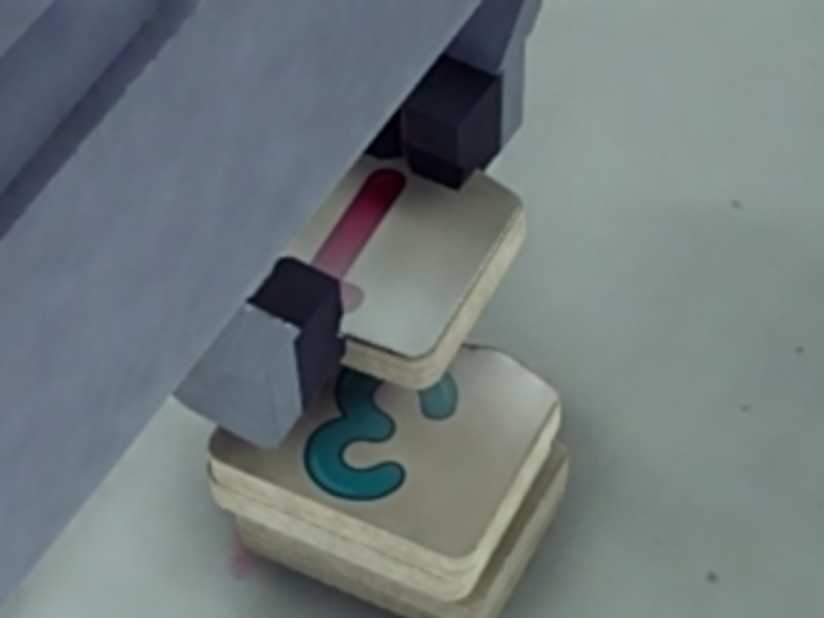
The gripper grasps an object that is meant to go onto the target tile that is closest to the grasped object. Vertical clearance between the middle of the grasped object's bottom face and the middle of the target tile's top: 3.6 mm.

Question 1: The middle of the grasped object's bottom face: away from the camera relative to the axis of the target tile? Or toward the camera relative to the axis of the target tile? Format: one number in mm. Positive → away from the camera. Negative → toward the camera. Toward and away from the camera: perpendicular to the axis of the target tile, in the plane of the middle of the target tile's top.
20

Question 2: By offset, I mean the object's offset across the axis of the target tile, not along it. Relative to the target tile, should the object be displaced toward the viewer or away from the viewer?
Toward the viewer

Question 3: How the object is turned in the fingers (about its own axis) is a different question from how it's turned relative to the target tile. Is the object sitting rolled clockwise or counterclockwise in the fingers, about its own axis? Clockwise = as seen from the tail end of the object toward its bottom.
Counterclockwise

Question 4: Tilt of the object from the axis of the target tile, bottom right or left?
Right

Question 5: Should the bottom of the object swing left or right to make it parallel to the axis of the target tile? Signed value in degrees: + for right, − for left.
-3

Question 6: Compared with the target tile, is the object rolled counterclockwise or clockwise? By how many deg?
Clockwise, 1°

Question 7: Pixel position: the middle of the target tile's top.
(385, 414)

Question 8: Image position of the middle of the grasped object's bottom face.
(353, 260)

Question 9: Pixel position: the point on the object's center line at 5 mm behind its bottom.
(348, 233)

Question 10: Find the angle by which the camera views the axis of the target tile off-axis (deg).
33°

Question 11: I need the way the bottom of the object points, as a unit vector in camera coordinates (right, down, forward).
[0.20, 0.43, 0.88]

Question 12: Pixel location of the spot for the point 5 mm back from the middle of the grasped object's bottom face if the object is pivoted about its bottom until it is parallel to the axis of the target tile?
(351, 234)

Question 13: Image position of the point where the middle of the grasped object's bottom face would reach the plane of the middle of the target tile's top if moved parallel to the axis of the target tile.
(355, 278)
